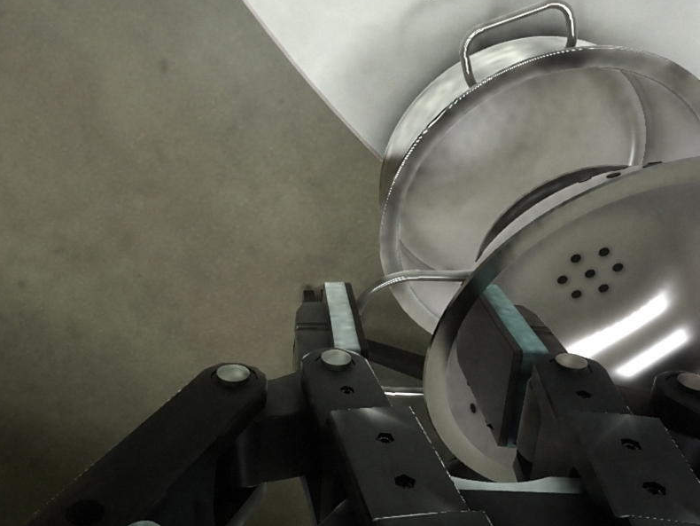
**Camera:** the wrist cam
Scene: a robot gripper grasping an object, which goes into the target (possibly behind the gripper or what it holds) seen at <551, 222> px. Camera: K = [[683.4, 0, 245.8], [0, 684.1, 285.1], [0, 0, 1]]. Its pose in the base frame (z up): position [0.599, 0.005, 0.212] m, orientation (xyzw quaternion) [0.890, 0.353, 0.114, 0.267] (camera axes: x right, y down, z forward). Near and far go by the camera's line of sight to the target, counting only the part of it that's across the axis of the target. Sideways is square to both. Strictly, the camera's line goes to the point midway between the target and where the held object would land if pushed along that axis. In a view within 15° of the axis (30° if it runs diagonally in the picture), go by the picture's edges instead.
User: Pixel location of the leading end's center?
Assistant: (579, 258)
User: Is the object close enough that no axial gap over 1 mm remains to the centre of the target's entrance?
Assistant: No
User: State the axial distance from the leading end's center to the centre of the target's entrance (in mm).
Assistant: 17.9
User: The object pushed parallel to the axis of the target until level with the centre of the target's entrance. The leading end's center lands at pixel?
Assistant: (553, 226)
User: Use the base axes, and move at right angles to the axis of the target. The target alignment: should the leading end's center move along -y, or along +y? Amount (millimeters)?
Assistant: 0.4 mm +y
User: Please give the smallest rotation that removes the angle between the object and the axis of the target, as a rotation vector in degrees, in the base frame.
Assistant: [-2, -1, 0]
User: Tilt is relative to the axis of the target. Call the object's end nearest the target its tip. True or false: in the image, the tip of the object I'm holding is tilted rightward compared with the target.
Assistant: True
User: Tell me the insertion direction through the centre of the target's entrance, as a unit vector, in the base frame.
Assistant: [0.00, 0.00, -1.00]
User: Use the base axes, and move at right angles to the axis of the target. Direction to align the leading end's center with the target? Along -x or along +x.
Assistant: -x
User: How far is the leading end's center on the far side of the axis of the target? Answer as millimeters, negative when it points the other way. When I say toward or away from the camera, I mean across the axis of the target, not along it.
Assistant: 1.7
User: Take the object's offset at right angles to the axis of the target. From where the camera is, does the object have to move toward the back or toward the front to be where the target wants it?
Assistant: front
